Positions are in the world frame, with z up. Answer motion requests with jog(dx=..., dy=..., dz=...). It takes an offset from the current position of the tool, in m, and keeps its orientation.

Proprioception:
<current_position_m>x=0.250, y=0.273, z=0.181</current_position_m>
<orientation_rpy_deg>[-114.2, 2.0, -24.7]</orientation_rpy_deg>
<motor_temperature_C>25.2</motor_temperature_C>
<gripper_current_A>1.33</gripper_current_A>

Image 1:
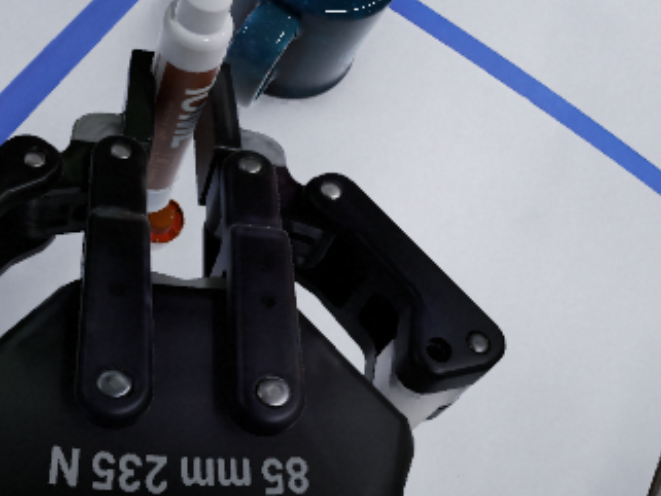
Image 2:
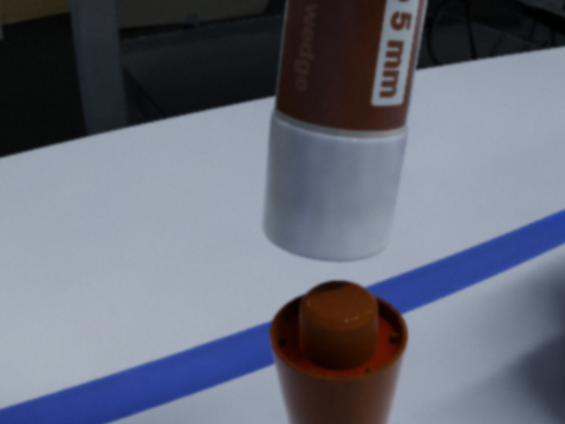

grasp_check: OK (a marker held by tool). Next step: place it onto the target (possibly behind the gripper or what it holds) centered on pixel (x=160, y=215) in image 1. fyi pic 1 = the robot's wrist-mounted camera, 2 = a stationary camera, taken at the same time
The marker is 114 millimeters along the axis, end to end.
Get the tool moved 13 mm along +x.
jog(dx=0.013, dy=0.000, dz=0.000)
